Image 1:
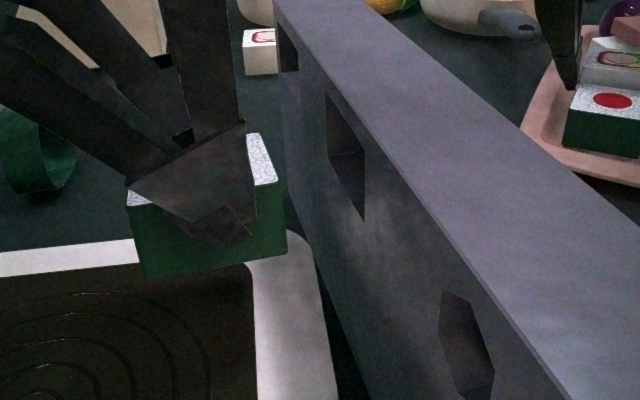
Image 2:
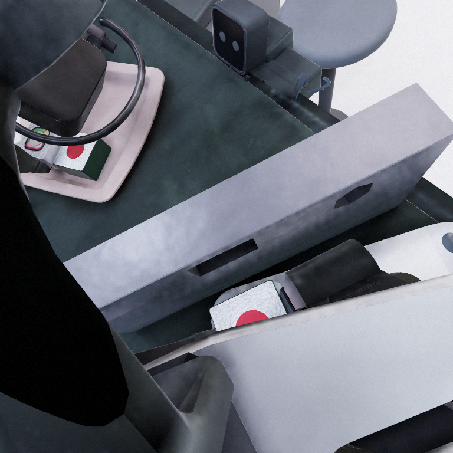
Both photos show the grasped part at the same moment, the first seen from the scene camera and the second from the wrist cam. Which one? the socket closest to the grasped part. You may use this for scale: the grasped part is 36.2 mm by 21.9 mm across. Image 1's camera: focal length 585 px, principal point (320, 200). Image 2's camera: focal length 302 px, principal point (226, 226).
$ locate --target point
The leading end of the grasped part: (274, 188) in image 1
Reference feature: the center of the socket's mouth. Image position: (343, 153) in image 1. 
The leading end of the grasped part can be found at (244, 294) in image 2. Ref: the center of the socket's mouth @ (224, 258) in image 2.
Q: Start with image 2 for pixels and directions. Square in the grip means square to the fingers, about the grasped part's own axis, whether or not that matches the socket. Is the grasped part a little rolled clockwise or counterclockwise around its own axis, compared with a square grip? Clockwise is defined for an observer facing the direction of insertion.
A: counterclockwise
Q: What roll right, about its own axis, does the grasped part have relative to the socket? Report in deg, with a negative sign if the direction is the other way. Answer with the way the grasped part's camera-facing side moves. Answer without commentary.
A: -6
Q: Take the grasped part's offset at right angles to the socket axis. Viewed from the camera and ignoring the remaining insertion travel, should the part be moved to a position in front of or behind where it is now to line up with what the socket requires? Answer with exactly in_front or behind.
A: in_front
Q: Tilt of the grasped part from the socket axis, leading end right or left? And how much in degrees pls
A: 1 deg right
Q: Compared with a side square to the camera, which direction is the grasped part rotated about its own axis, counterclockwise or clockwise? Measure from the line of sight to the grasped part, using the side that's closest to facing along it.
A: counterclockwise
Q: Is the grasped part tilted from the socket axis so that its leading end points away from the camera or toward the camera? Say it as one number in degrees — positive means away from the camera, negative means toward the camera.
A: -1
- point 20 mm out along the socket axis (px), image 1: (273, 165)
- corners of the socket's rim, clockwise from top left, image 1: (324, 89), (364, 148), (364, 225), (327, 158)
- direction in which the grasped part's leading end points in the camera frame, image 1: [0.97, -0.17, 0.17]
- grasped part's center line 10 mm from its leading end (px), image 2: (252, 312)
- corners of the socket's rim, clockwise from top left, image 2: (186, 270), (252, 237), (258, 248), (200, 276)
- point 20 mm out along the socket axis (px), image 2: (239, 293)
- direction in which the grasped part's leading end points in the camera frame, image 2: [-0.37, -0.86, 0.36]
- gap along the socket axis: 21 mm
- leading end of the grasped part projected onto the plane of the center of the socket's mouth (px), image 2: (229, 260)
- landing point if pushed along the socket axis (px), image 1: (345, 176)
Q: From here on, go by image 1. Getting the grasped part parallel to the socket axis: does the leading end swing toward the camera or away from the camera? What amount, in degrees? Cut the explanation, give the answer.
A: 1 deg away
